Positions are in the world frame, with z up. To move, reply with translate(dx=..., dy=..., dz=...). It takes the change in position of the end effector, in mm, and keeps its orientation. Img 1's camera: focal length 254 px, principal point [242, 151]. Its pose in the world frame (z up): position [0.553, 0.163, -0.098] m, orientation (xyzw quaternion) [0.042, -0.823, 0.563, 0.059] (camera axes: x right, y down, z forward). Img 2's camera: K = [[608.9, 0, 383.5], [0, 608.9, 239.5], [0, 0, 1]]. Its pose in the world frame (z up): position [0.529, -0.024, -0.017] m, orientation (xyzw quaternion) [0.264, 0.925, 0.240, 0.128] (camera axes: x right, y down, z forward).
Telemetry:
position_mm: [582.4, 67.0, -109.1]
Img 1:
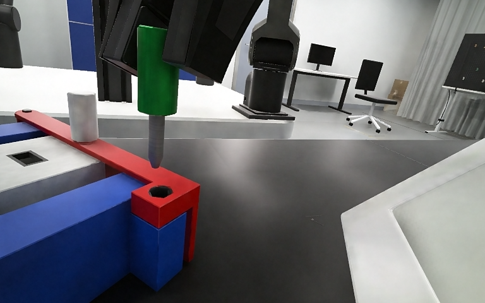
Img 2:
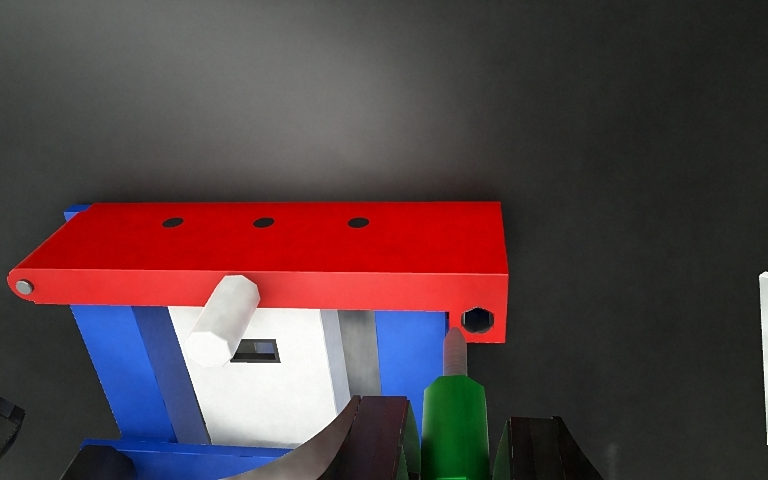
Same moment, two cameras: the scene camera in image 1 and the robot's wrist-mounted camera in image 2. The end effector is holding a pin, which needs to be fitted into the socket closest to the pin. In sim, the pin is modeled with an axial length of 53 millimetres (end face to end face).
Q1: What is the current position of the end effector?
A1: [582.4, 67.0, -109.1]

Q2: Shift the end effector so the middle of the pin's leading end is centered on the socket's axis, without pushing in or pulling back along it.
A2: translate(dx=-4.0, dy=5.5, dz=0.0)
